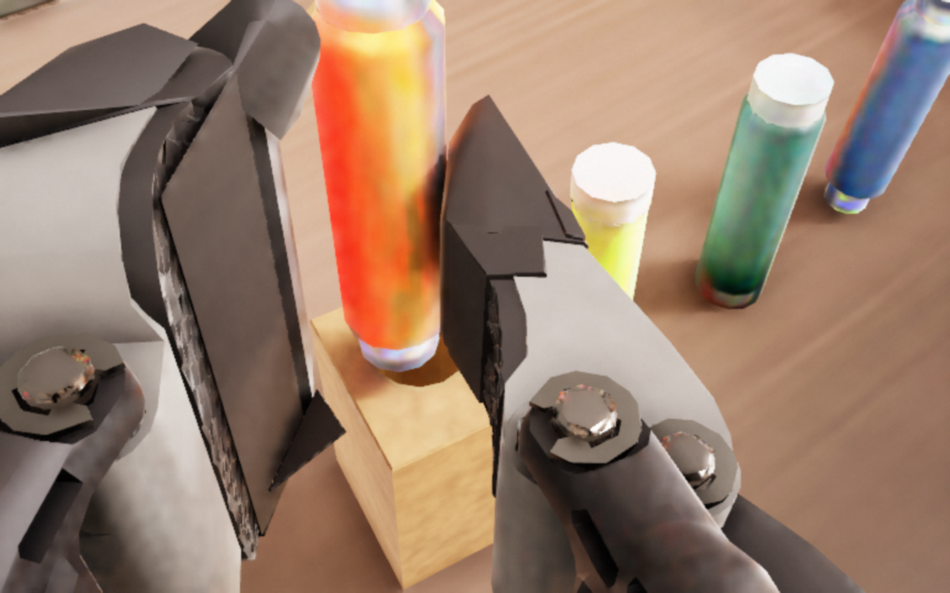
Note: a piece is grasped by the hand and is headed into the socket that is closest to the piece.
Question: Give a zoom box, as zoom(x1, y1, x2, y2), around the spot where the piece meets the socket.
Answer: zoom(160, 0, 720, 560)
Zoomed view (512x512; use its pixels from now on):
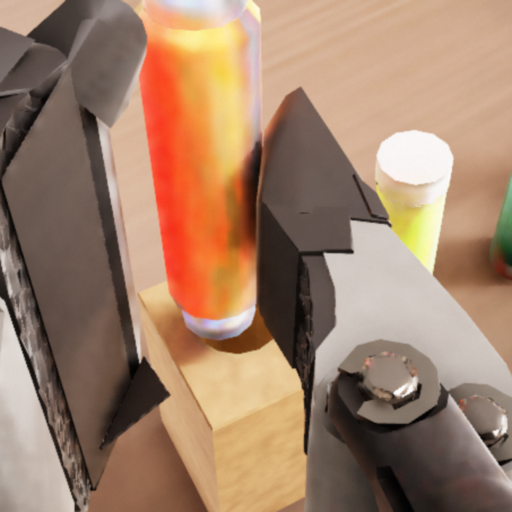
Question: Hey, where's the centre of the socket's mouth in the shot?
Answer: (237, 314)
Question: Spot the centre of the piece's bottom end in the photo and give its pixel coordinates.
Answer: (218, 311)
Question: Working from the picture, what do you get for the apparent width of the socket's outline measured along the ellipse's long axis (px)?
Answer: 92 px
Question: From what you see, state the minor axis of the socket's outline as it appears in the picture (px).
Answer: 75 px
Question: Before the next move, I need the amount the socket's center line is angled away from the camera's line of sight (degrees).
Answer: 34°
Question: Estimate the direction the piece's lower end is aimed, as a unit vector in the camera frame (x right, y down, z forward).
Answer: [-0.01, 0.67, 0.74]
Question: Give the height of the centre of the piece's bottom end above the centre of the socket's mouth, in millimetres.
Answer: 5.7 mm
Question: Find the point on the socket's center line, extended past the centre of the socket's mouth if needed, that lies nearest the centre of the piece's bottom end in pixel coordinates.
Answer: (236, 295)
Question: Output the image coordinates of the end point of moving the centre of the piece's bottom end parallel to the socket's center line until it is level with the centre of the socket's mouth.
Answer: (220, 330)
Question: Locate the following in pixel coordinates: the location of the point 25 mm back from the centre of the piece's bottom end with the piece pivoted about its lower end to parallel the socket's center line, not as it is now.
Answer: (212, 212)
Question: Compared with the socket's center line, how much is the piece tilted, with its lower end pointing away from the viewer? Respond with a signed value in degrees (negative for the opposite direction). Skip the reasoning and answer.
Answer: -5
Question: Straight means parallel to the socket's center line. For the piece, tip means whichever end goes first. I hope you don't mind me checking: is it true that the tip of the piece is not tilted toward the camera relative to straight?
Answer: No
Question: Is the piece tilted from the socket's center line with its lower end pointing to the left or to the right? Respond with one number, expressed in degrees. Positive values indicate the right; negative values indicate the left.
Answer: 0
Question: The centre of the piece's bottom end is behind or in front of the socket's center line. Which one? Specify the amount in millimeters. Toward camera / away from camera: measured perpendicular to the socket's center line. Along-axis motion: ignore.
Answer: In front, 3.1 mm
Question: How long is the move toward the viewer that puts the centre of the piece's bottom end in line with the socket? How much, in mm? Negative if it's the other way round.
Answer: -3.1
